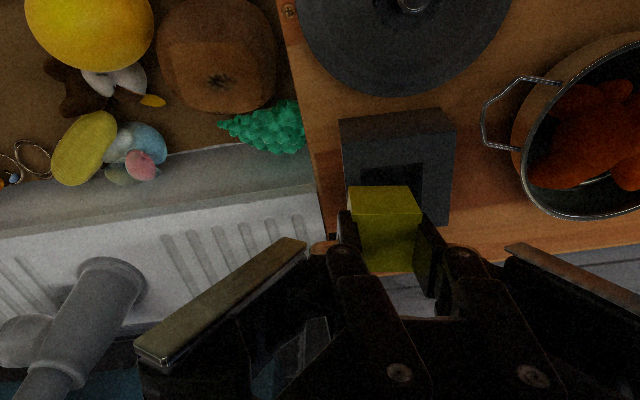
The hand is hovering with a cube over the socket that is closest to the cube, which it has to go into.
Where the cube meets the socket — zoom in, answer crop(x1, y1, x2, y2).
crop(260, 120, 430, 290)
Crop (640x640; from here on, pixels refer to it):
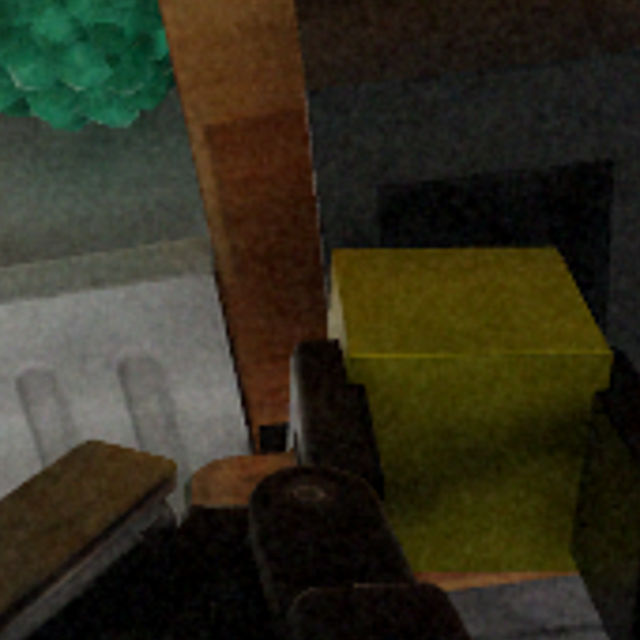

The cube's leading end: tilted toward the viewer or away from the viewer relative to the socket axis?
away

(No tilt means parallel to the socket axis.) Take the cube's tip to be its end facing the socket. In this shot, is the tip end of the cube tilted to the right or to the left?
It's tilted to the left.

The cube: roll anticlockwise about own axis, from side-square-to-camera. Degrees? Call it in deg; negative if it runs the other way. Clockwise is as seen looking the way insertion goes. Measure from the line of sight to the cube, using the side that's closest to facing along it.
-17.7

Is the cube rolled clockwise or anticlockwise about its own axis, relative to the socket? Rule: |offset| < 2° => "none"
clockwise

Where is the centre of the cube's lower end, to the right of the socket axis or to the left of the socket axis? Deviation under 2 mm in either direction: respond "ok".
left

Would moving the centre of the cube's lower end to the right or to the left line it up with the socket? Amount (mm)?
10.3 mm right

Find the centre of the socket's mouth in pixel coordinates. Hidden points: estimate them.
(496, 271)

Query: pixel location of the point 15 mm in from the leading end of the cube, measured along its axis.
(454, 408)

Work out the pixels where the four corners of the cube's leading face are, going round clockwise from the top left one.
(331, 248), (557, 246), (535, 443), (325, 444)

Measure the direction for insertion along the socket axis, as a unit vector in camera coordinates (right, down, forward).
[-0.01, -0.58, 0.81]

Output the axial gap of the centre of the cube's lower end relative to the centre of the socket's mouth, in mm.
14.3

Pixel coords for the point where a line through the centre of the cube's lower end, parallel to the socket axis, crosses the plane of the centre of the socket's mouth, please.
(423, 287)

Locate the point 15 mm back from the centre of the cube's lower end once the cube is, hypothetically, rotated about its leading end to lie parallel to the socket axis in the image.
(453, 423)
